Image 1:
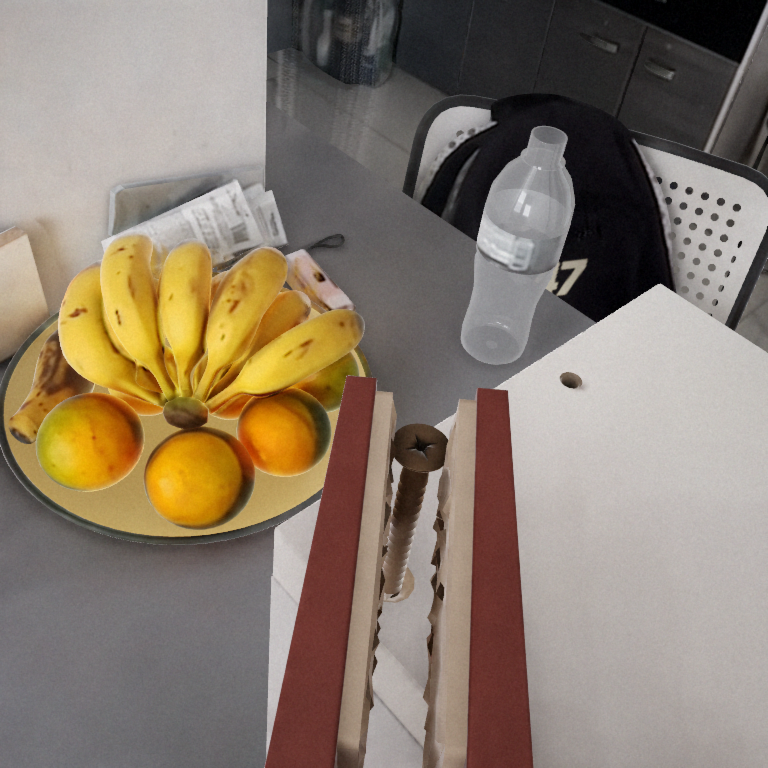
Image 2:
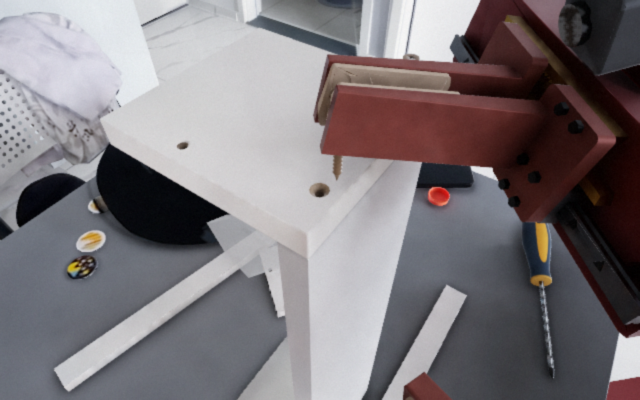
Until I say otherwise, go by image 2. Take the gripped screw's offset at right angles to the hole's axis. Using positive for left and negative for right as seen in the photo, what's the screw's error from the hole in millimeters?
-6.2 mm
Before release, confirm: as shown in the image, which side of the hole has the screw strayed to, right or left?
Right
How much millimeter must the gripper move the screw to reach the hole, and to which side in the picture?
6.2 mm to the left
